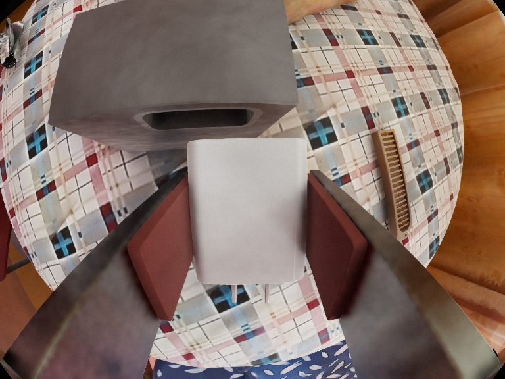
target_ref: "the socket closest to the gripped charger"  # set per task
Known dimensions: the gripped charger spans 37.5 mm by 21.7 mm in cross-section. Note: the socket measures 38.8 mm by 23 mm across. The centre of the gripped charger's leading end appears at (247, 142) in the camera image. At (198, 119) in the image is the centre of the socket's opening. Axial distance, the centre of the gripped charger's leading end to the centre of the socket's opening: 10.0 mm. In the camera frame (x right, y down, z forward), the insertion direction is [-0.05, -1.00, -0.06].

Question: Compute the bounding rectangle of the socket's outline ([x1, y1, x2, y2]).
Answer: [137, 109, 258, 130]

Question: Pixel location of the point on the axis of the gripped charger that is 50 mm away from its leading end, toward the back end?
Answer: (250, 279)

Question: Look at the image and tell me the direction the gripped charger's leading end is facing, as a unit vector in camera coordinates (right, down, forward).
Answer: [-0.02, -1.00, -0.10]

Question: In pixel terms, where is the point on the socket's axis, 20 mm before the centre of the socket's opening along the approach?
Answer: (200, 174)

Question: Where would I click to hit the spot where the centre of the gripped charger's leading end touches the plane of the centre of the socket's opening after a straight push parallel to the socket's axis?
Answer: (245, 113)

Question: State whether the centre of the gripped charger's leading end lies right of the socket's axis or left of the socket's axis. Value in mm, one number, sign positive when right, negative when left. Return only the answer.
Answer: 16.6

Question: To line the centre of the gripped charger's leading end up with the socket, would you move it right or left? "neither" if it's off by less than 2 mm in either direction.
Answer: Left

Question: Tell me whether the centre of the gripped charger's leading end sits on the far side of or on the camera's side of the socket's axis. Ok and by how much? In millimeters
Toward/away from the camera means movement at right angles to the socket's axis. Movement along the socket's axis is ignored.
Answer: Camera's side, 5.3 mm

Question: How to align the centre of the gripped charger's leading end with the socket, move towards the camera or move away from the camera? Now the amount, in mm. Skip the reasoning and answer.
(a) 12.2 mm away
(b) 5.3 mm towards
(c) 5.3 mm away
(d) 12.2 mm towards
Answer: c

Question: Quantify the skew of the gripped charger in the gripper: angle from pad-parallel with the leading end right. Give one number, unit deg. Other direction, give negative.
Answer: 0

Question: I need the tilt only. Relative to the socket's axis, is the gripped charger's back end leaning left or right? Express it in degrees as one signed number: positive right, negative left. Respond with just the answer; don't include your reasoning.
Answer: -1

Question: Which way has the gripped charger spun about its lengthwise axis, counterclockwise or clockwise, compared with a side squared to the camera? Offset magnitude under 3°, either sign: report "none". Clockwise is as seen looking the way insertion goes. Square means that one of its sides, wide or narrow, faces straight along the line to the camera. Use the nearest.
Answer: none

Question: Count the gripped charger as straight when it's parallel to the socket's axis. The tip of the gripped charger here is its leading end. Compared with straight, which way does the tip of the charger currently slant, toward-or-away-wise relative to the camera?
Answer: Toward the camera

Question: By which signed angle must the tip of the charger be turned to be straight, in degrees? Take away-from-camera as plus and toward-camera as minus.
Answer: +2°

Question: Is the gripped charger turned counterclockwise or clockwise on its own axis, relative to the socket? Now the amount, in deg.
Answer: Counterclockwise, 11°
